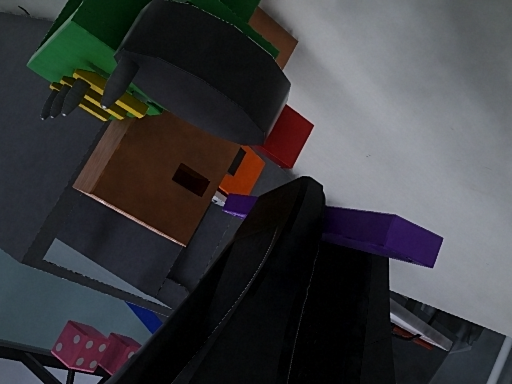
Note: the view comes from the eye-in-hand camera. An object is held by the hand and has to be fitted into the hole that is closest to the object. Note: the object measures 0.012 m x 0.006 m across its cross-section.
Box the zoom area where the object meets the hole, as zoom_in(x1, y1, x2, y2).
zoom_in(120, 130, 270, 280)
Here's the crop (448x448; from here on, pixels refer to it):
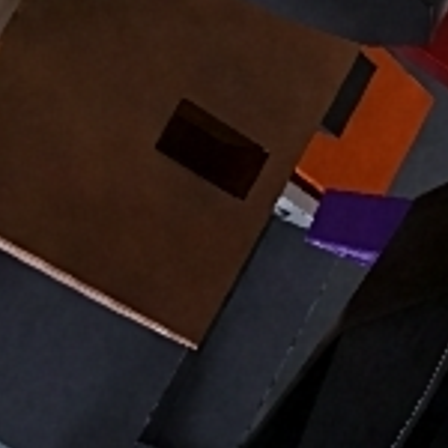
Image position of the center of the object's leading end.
(362, 234)
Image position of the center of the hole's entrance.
(213, 150)
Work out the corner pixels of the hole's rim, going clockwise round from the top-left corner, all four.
(182, 96), (271, 152), (243, 202), (153, 147)
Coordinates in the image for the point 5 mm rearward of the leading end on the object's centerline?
(379, 237)
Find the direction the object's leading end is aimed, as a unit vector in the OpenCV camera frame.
[-0.39, -0.04, 0.92]
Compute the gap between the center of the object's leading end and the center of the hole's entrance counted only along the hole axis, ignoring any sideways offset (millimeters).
16.1 mm
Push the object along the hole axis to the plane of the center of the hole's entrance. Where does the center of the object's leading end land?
(297, 218)
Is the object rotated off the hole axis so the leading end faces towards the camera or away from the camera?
Away
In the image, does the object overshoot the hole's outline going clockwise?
No.
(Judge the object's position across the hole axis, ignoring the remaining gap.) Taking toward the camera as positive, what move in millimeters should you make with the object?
12.2 mm
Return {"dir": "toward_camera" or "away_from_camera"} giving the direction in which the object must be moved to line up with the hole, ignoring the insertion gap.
{"dir": "toward_camera"}
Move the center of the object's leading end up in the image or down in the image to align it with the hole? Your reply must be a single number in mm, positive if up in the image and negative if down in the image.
5.5
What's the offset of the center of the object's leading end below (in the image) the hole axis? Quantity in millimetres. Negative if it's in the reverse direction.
5.5
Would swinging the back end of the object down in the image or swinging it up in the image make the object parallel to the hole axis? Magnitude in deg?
Down, 1°
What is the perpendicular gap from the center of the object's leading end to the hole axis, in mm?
13.4 mm
